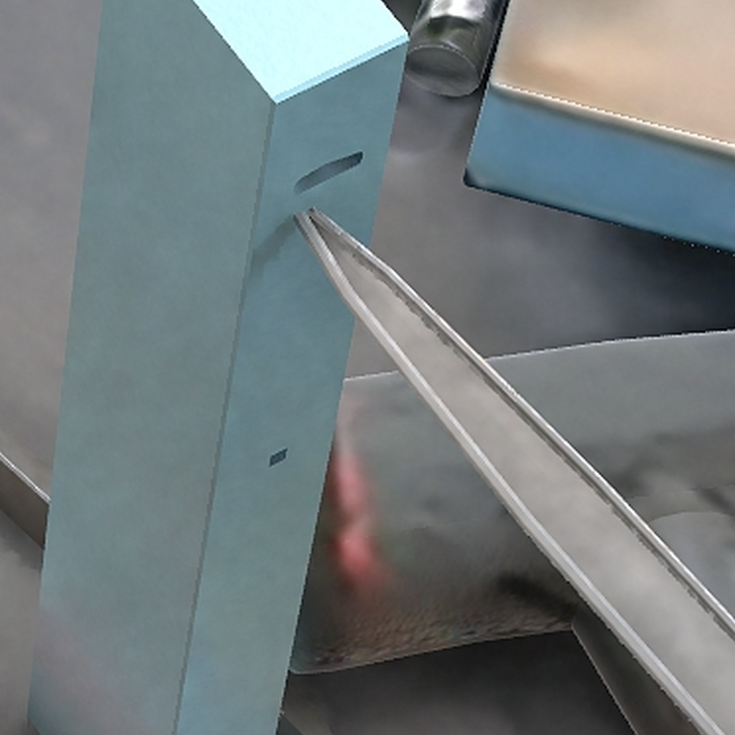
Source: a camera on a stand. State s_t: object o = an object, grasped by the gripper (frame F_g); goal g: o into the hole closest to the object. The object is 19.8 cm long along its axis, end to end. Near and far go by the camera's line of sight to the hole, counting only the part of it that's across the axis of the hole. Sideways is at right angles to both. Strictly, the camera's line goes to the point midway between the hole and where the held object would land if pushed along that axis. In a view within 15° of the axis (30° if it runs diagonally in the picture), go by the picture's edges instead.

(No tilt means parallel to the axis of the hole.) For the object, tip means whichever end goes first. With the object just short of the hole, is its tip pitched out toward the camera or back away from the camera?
Back away from the camera
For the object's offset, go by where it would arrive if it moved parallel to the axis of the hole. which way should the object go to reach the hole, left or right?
right
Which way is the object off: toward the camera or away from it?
Away from the camera, 3.0 mm.
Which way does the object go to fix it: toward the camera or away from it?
Toward the camera, 3.0 mm.
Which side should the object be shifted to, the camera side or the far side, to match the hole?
The camera side, 3.0 mm.
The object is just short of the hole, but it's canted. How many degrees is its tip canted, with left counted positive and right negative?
+3°
